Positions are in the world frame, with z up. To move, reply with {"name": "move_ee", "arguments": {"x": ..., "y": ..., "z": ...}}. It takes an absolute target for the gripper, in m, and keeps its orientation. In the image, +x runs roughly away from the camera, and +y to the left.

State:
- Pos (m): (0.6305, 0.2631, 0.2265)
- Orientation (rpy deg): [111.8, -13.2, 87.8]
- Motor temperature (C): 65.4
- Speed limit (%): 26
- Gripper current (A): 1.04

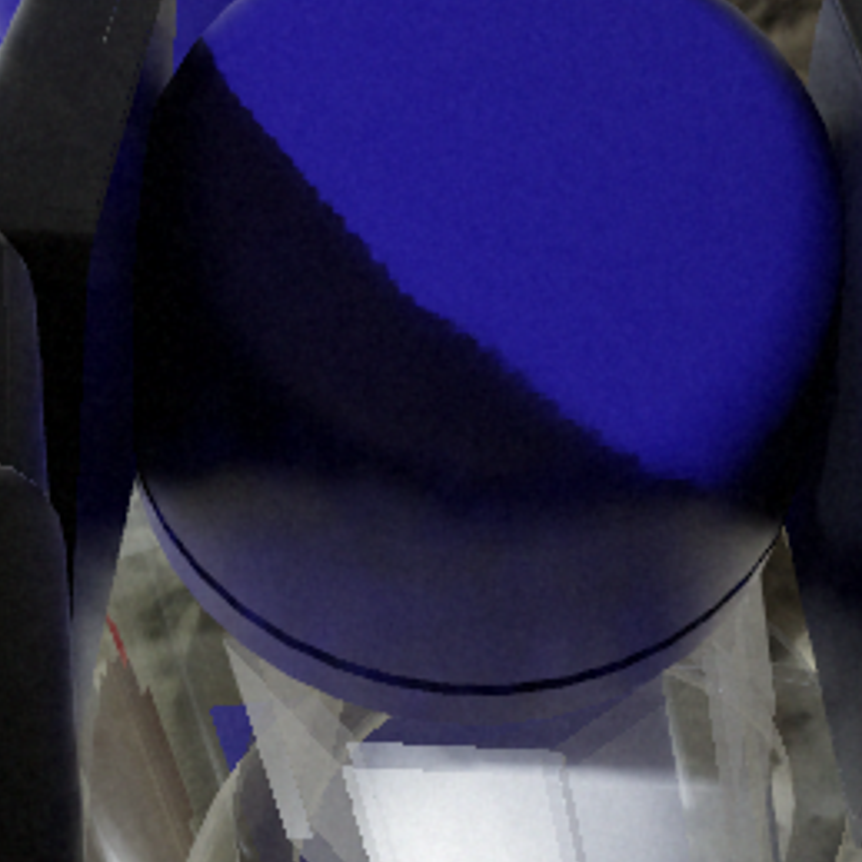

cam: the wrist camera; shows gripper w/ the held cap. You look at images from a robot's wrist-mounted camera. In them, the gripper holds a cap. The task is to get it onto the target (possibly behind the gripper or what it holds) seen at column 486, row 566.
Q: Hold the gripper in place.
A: {"name": "move_ee", "arguments": {"x": 0.6305, "y": 0.2631, "z": 0.2265}}

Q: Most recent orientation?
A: [111.8, -13.2, 87.8]

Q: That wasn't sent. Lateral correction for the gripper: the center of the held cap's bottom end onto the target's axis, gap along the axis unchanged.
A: {"name": "move_ee", "arguments": {"x": 0.6277, "y": 0.2629, "z": 0.2265}}
